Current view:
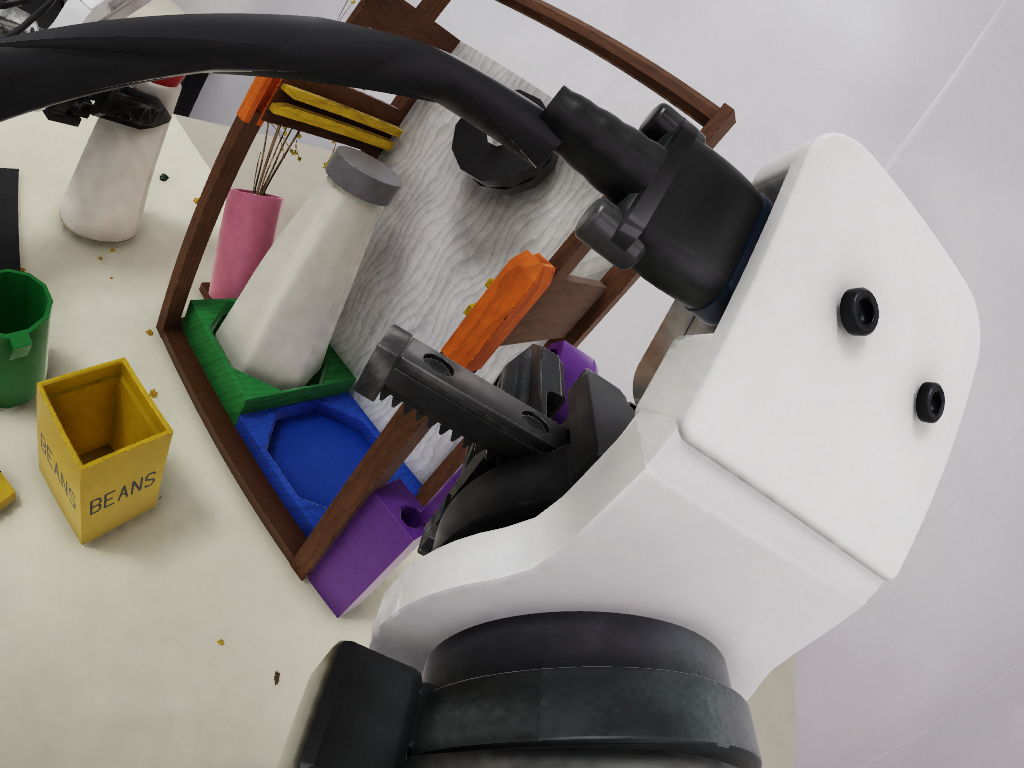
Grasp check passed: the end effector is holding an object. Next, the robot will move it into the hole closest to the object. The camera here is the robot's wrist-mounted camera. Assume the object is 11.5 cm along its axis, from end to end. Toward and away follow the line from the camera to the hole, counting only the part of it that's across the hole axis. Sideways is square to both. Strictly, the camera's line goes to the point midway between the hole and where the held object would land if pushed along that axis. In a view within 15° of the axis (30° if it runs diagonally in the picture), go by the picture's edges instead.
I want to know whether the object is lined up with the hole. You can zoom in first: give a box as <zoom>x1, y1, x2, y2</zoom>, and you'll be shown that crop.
<zoom>360, 450, 460, 550</zoom>
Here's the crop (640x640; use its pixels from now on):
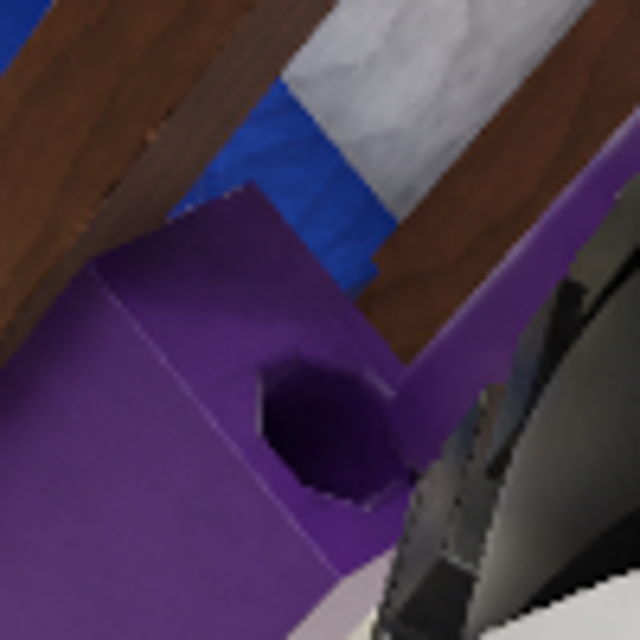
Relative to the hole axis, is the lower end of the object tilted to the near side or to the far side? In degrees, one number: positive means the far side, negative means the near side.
13
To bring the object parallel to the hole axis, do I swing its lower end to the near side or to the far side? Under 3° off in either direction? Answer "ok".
Near side
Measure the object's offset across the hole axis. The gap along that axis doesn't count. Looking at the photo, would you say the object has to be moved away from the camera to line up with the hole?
No
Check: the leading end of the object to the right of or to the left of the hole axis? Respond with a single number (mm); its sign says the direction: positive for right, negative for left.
5.8
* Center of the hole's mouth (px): (338, 424)
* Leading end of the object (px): (433, 438)
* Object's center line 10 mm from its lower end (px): (488, 380)
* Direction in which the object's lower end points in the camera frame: [-0.51, 0.61, 0.60]
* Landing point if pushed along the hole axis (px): (414, 458)
